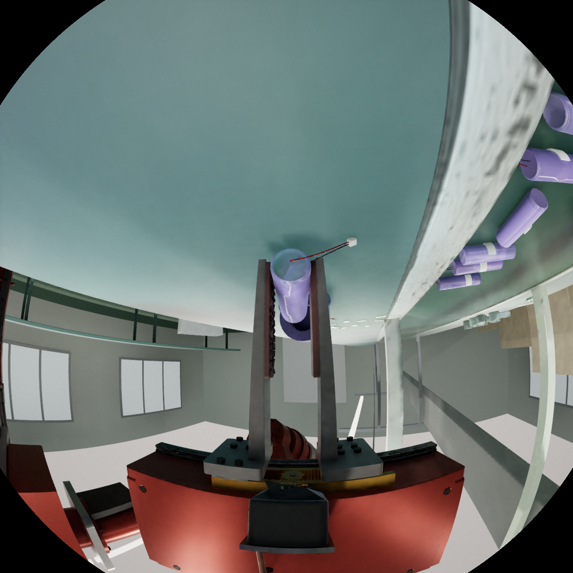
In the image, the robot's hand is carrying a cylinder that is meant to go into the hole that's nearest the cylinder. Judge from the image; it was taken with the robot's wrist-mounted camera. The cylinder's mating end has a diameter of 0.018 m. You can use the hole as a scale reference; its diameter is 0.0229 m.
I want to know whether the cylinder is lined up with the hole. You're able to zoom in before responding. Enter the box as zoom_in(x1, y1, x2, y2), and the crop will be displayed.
zoom_in(220, 250, 340, 370)
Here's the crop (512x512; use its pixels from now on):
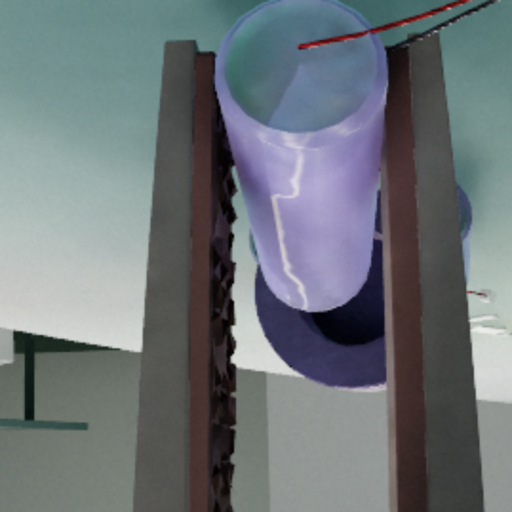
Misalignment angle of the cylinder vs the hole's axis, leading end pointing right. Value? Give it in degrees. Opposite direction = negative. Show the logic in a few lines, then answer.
Leading end at (315, 260)
50 mm back along its center line: (306, 131)
If it were straight, that would be at (212, 190)
The difference has a component of 90.0 px right
At about 8.1 px/mm, that's 90.0 / 8.1 = 11.1 mm
Its rear end leans asin(11.1 / 50) = 13° that way, so its leading end points left
Answer: -13
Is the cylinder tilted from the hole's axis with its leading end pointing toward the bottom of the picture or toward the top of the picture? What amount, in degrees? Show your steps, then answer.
Leading end at (315, 260)
50 mm back along its center line: (306, 131)
If it were straight, that would be at (212, 190)
The difference has a component of 55.1 px toward the top of the picture
At about 8.15 px/mm, that's 55.1 / 8.15 = 6.8 mm
Its rear end leans asin(6.8 / 50) = 8° that way, so its leading end points toward the bottom of the picture
Answer: down, 8°
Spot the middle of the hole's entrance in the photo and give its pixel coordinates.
(351, 286)
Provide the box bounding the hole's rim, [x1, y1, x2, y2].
[294, 227, 410, 345]
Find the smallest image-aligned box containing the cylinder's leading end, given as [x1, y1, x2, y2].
[261, 209, 370, 312]
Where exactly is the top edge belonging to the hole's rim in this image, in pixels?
(350, 227)
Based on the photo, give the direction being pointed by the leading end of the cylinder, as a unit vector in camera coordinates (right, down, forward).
[0.05, 0.40, 0.91]
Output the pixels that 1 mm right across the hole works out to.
5.1
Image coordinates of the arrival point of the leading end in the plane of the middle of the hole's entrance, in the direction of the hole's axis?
(350, 283)
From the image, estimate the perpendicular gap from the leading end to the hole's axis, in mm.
0.5 mm
